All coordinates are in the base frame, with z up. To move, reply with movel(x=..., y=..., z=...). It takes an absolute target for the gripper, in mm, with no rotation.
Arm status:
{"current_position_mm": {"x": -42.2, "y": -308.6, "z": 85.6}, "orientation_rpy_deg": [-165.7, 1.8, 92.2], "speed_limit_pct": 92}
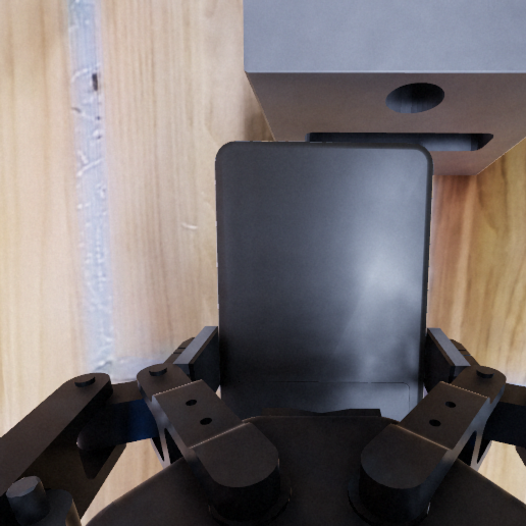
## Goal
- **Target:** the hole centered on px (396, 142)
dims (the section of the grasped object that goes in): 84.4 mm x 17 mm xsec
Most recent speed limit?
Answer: 92%
